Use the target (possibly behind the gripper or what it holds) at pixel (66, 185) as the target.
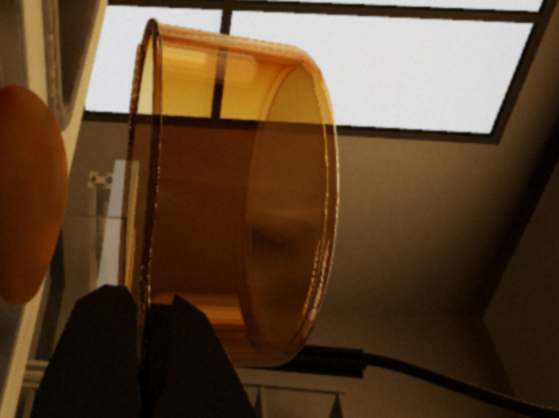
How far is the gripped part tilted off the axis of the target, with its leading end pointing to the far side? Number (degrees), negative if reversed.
-6

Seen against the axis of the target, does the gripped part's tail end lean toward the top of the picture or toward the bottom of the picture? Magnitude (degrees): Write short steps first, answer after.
Leading end at (132, 190)
30 mm back along its center line: (253, 200)
If it were straight, that would be at (255, 198)
The difference has a component of 2.3 px toward the bottom of the picture
At about 4.08 px/mm, that's 2.3 / 4.08 = 0.6 mm
Its tail end leans asin(0.6 / 30) = 1° that way, so its leading end points toward the top of the picture
Final answer: 1° down
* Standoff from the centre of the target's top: 15.9 mm
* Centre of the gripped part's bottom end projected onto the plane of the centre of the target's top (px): (69, 186)
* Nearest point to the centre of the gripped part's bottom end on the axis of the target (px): (131, 190)
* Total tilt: 6°
